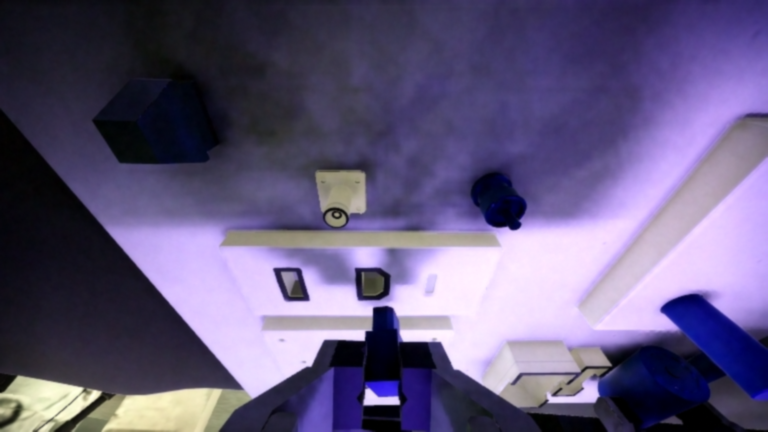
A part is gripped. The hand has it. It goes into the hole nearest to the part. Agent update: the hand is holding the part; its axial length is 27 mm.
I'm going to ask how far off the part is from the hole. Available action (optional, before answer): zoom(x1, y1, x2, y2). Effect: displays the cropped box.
zoom(310, 230, 470, 390)
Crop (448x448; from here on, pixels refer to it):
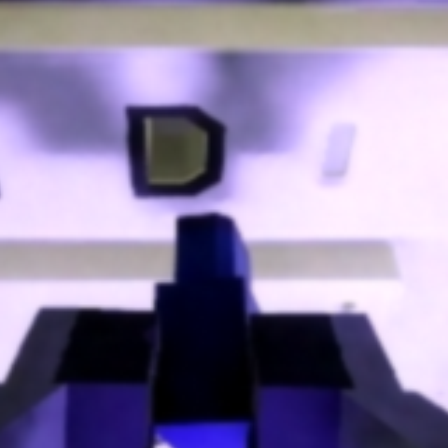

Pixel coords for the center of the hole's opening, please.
(176, 154)

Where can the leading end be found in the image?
(216, 239)

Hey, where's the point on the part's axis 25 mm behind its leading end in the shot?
(217, 429)

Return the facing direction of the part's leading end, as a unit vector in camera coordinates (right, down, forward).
[0.01, -0.67, 0.74]

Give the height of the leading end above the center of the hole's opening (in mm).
12.4 mm

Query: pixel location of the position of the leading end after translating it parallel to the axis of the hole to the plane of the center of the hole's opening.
(214, 171)

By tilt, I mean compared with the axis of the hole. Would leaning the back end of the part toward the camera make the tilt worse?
No

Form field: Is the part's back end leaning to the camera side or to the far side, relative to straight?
The back end leans 6° to the far side.

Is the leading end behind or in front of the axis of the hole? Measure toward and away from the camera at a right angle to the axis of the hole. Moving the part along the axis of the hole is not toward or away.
behind

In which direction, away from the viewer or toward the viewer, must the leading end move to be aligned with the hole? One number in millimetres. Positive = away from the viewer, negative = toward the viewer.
-4.7

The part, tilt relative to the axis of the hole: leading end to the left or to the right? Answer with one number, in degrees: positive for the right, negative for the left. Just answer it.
+1

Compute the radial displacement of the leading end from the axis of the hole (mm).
8.0 mm

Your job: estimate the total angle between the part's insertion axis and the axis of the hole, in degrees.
6°
